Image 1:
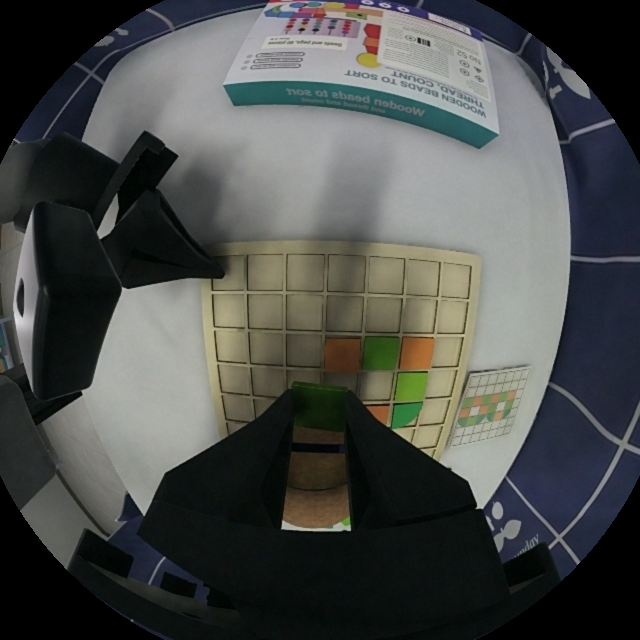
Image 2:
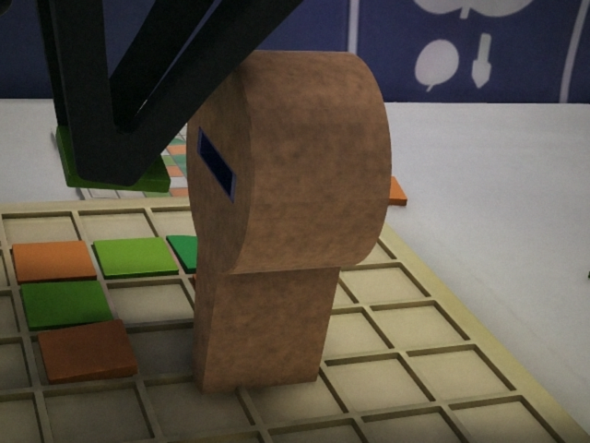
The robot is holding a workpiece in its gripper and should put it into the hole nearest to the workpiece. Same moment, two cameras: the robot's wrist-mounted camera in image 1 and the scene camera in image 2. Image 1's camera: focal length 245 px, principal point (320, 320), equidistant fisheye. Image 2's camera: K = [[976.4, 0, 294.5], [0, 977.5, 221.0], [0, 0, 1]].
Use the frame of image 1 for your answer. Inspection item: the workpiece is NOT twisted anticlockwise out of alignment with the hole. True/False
True
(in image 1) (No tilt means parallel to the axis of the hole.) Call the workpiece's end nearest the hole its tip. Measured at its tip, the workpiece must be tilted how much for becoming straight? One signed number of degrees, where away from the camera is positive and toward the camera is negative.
-6.2°
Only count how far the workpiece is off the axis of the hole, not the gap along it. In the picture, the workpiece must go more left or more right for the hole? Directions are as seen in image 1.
More left
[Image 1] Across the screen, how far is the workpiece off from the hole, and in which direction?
2.9 mm to the right
